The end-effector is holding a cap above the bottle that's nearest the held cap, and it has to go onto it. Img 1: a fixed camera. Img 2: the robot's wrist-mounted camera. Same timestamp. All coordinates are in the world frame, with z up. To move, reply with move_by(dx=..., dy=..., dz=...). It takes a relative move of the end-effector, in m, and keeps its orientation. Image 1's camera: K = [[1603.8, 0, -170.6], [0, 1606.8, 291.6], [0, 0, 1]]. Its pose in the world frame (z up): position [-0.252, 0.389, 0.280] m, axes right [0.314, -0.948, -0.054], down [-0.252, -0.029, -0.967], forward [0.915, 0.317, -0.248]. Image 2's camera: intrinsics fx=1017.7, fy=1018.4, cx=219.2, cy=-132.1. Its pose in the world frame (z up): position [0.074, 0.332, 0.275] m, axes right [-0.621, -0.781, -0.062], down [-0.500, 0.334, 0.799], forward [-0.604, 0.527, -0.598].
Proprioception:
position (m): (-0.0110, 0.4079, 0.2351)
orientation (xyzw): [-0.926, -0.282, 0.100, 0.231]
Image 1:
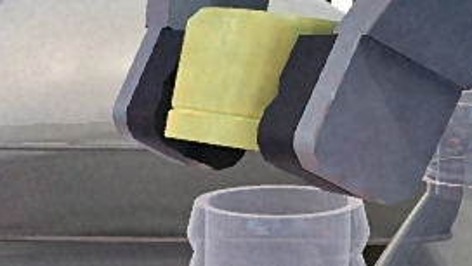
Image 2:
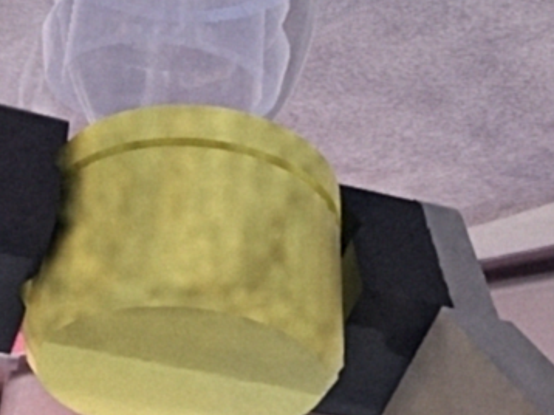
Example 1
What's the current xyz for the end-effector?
(-0.0110, 0.4079, 0.2351)
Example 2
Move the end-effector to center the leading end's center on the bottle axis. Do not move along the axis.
move_by(dx=0.0077, dy=-0.0009, dz=0.0000)
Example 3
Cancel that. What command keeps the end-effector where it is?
move_by(dx=0.0000, dy=0.0000, dz=0.0000)
